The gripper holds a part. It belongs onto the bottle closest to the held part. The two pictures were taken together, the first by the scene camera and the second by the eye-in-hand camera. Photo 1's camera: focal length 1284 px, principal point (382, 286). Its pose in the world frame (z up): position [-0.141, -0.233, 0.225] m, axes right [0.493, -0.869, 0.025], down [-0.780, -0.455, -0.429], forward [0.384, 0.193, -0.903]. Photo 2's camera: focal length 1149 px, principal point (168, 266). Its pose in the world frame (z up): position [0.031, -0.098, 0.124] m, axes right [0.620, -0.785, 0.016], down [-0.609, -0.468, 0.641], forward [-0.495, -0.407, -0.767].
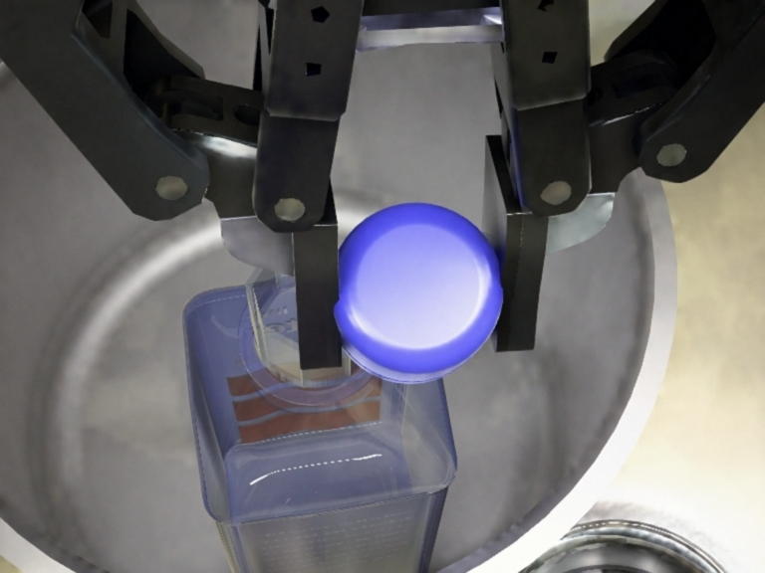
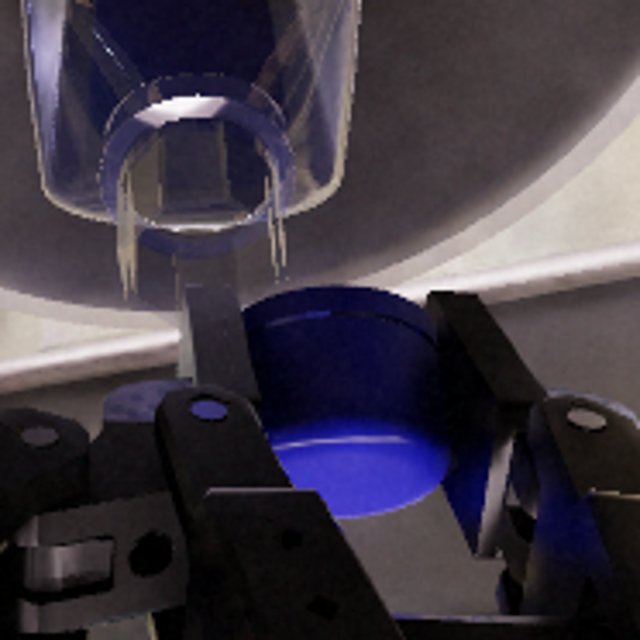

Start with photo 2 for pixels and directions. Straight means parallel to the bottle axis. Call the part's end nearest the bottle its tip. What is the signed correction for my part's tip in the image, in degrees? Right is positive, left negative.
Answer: -3.7°
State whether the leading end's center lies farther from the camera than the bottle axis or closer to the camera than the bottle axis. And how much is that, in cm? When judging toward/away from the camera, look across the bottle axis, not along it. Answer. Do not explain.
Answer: 1.1 cm farther
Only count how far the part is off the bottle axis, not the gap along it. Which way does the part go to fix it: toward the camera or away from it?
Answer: Toward the camera, 11 mm.
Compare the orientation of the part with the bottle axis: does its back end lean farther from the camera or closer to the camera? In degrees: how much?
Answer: 16.8° farther
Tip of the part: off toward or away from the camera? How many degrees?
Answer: Toward, 16.8°
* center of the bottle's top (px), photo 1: (310, 291)
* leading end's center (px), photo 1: (409, 301)
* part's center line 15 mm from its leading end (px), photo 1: (415, 290)
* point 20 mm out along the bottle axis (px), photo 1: (307, 245)
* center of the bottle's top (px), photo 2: (202, 265)
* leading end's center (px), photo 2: (327, 341)
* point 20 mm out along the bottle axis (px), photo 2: (208, 360)
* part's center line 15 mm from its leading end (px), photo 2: (334, 435)
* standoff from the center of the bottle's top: 0.8 cm
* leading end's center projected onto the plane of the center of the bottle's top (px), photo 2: (321, 306)
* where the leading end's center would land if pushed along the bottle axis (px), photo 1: (408, 318)
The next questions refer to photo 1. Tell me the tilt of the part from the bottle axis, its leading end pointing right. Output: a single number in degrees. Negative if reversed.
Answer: -1.4
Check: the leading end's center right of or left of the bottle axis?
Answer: right
